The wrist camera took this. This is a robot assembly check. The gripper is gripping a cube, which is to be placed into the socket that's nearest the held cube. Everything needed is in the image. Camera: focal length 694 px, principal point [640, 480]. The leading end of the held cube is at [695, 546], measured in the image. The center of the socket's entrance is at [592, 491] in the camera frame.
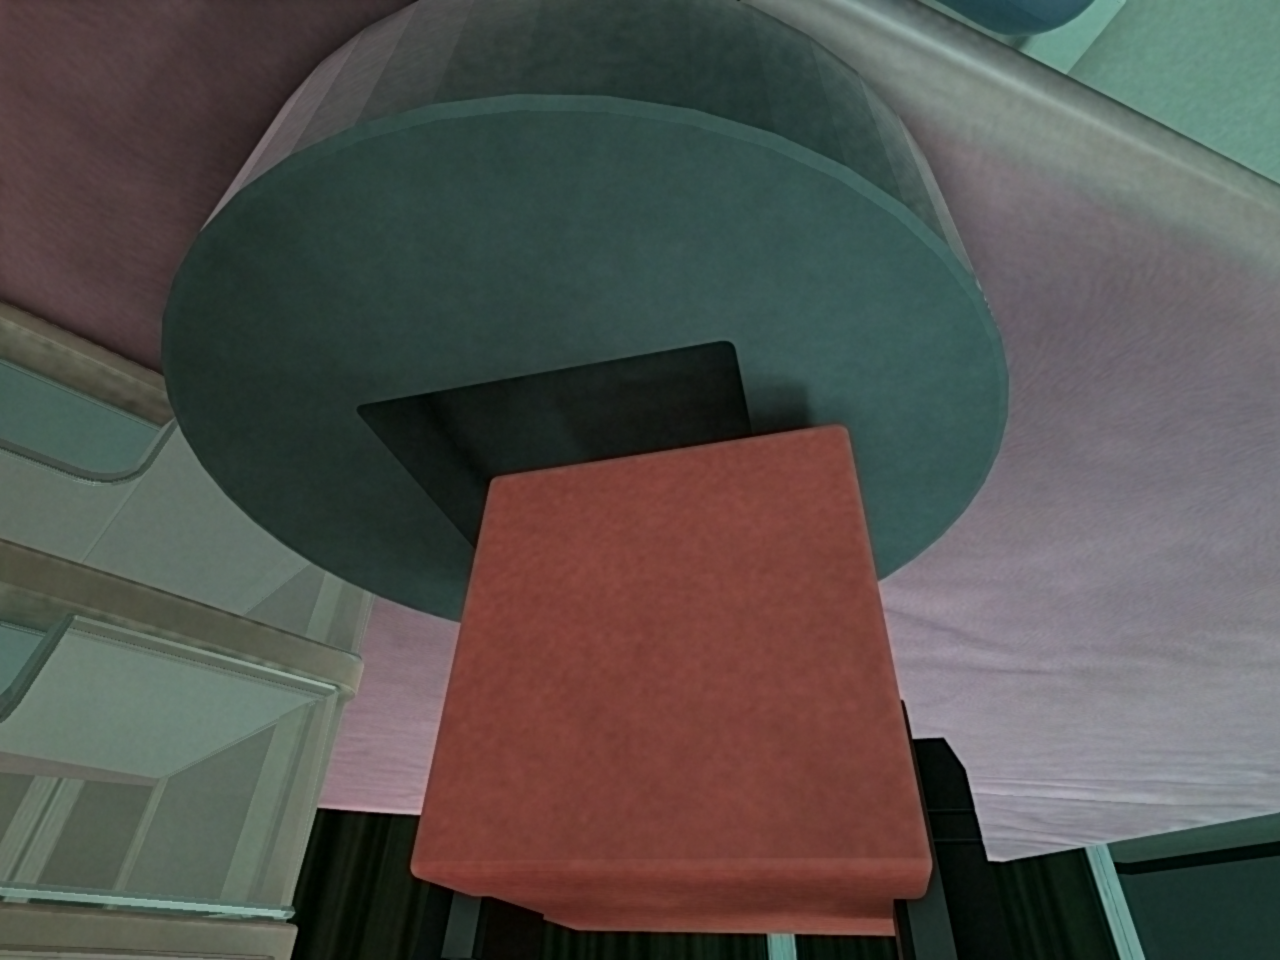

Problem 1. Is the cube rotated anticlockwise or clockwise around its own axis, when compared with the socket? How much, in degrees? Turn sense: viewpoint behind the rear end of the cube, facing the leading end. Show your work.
Across its leading end, its midline runs from [552, 563] to [854, 527]
Matched to the socket, that would run from [551, 562] to [854, 529]
So it's rolled about 1° anticlockwise
So: anticlockwise, 1°

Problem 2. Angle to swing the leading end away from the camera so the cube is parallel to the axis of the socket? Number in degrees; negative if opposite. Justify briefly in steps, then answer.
If it were straight, the cube would be seen about 59° from end-on
It's seen about 58° from end-on
Its rear end leans 59 - 58 = 1° nearer to the camera, so its leading end points further from the camera
So: -1

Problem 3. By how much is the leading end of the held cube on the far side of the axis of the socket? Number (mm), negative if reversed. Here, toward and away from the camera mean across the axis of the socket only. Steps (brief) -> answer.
Leading end at [695, 546], socket at [592, 491]
Gap along the axis ≈ 9.7 mm
Pushed straight in, it lands at [694, 510]
Its miss has a component of 16.8 px further from the camera
Scale that way ≈ 2.47 px/mm
Offset = 16.8 / 2.47 = 6.8 mm
So: +6.8

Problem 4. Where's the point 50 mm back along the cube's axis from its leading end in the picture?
[698, 781]

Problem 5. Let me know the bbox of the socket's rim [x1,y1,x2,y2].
[350, 338, 777, 585]

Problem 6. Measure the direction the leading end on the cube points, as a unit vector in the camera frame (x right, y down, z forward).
[0.04, -0.79, 0.61]

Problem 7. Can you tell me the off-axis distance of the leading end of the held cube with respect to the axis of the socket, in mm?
24.3 mm
